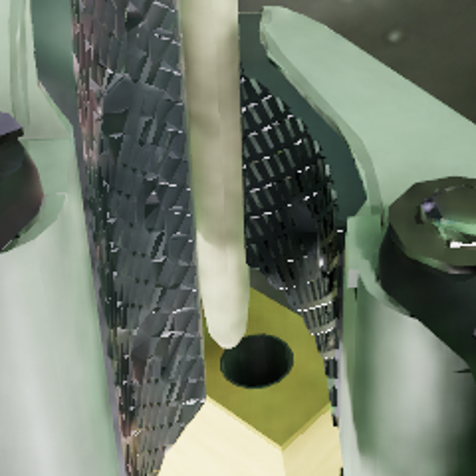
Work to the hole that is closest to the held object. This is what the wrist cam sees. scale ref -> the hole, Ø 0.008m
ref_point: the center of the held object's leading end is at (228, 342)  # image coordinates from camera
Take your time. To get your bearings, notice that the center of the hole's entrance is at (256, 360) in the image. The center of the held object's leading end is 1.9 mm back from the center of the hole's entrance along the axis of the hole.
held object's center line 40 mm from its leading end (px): (209, 43)
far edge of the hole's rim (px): (252, 336)
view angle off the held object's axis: 48°
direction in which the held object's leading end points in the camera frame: [0.06, 0.86, 0.51]
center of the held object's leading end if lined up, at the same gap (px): (254, 349)
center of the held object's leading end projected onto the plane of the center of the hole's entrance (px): (230, 353)
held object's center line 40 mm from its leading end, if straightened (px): (177, 55)

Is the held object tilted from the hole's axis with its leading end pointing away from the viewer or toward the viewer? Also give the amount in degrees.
toward, 2°

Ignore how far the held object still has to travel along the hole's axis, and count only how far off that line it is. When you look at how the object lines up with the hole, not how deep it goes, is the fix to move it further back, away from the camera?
No

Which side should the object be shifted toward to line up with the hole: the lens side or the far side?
the lens side

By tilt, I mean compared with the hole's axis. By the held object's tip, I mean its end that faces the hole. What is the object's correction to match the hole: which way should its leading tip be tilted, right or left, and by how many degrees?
Right, 5 degrees

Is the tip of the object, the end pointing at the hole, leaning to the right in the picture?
No
